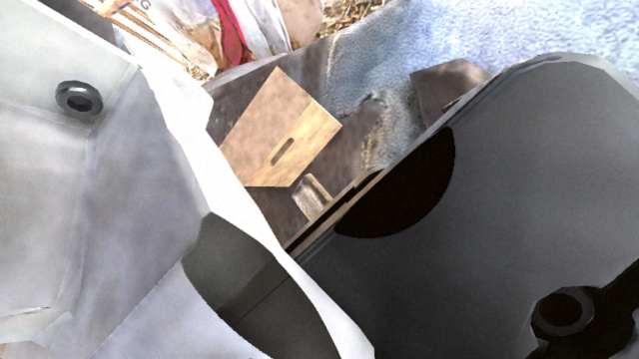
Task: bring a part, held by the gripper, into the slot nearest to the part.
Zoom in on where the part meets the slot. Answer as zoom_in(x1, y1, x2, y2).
zoom_in(230, 120, 350, 240)
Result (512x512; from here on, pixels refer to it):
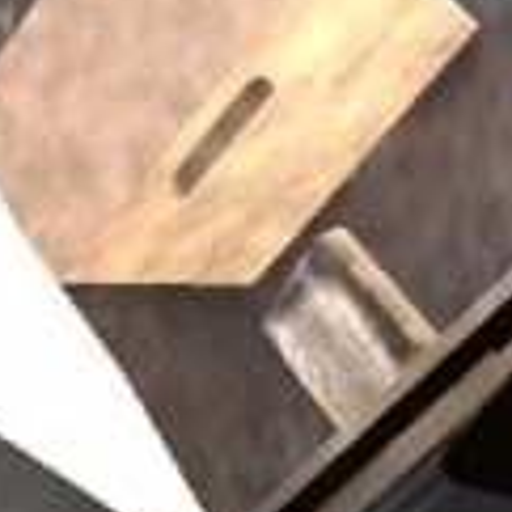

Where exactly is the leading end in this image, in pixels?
[299, 280]

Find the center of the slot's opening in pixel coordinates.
[217, 139]

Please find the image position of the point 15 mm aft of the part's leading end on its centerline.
[364, 358]

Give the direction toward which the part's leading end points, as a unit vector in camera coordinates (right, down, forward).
[-0.62, -0.71, 0.32]

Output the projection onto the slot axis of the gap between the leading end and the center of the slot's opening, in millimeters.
21 mm

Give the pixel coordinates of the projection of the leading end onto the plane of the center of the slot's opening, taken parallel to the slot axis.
[212, 179]

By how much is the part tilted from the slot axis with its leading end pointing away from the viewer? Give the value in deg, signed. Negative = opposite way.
1

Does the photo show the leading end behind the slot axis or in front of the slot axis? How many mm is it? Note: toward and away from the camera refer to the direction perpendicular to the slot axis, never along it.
Behind, 8 mm

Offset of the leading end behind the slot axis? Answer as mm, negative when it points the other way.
8

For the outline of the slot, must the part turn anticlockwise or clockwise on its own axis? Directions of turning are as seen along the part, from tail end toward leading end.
Clockwise

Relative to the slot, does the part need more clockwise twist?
Yes.
